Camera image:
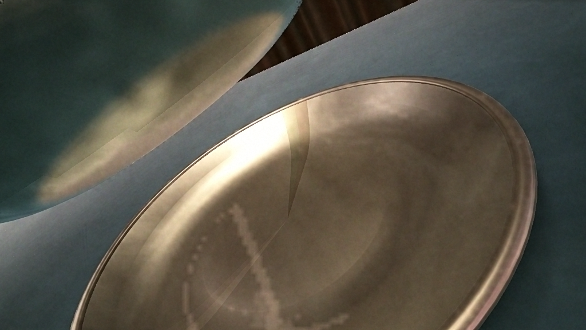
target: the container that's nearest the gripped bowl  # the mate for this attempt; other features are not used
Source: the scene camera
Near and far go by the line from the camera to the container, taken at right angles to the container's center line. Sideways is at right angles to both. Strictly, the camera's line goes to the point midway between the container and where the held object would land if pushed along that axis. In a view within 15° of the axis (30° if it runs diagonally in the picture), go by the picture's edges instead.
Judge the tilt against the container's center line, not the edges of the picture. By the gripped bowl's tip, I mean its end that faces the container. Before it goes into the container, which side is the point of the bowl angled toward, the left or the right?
It's angled toward the right.
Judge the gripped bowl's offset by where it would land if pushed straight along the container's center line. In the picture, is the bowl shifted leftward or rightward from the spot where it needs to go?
It's shifted leftward.
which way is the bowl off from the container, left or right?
left
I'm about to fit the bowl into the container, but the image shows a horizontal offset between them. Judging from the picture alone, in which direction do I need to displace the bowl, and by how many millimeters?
Right, 8.8 mm.
